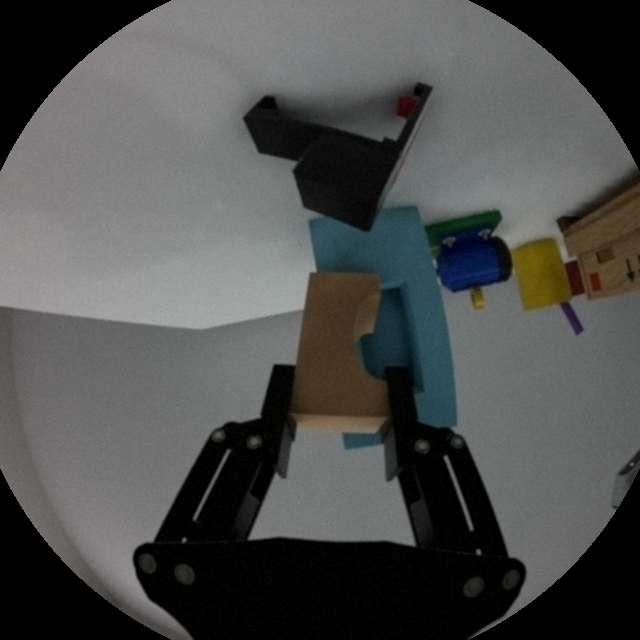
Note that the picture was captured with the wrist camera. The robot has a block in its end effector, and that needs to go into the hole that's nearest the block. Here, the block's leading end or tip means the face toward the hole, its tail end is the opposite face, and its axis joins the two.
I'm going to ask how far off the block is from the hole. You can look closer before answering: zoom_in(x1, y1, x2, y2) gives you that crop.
zoom_in(220, 210, 480, 470)
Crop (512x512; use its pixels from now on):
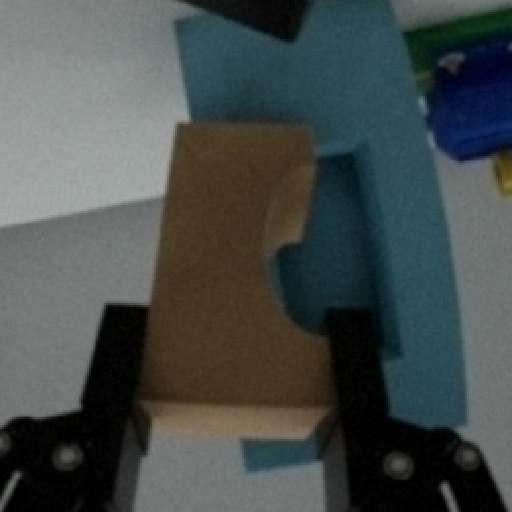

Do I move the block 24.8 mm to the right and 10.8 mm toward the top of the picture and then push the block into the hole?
Not yet. Tilt the block's tail end 31° toward the bottom of the picture, pivoting on its leading end. Turn it 11° anticlockwise, as seen from its tail end. Then make that move, and push it straight in.

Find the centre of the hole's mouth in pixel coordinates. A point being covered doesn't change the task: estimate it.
[334, 258]

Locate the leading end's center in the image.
[238, 307]

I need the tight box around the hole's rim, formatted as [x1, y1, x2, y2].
[258, 137, 403, 380]

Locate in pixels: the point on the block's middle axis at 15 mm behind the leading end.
[239, 275]

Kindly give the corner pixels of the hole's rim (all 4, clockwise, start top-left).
[258, 154], [367, 137], [403, 358], [294, 380]

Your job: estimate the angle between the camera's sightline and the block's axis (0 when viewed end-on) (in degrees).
25

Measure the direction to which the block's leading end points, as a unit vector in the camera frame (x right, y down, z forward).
[0.06, 0.59, 0.81]

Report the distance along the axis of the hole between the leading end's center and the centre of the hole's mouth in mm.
Hard to tell from nearly end-on: probably 12 to 25 mm. A side view would settle it.

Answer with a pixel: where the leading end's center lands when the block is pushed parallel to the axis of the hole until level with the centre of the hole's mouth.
[238, 301]
